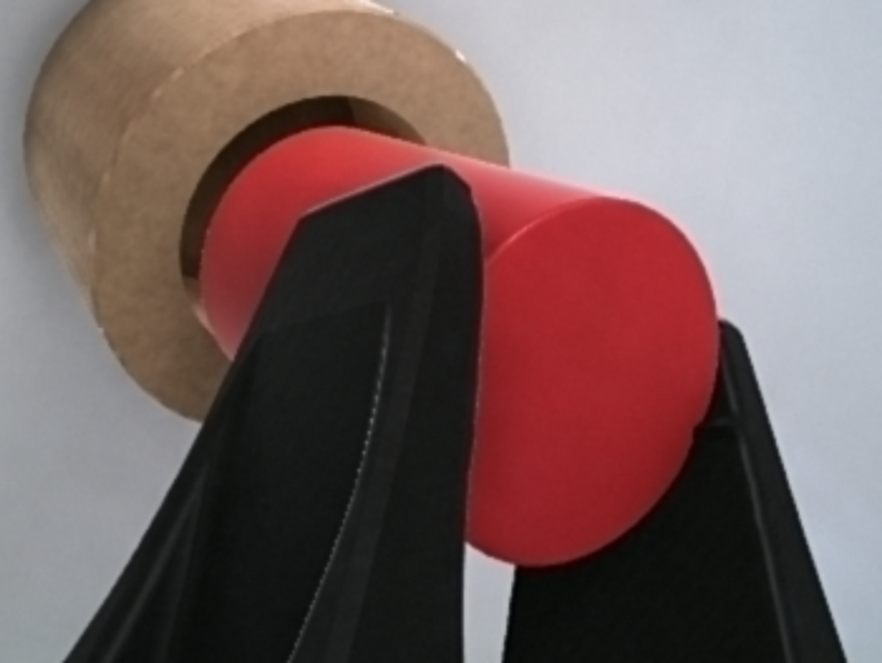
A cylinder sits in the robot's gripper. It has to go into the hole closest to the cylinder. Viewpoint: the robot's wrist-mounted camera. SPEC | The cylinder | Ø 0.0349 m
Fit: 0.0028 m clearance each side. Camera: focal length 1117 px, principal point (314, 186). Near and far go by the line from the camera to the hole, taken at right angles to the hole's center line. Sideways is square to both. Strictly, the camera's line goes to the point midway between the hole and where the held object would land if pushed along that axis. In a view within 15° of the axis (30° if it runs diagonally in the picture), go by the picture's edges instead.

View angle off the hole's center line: 34°
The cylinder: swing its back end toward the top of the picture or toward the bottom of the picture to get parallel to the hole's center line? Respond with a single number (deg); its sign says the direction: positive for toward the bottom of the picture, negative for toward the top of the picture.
+9
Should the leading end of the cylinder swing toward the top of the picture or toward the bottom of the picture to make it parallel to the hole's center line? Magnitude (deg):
Up, 9°
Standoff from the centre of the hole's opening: 12.6 mm
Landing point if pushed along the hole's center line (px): (286, 224)
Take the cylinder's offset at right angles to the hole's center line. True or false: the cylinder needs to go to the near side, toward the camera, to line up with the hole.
False
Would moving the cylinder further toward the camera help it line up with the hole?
No
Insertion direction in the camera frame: [-0.41, -0.34, 0.85]
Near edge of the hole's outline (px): (224, 146)
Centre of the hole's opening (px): (317, 234)
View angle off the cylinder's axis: 32°
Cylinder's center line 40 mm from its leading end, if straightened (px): (494, 422)
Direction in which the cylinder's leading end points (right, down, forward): [-0.47, -0.18, 0.86]
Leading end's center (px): (324, 260)
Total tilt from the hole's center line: 10°
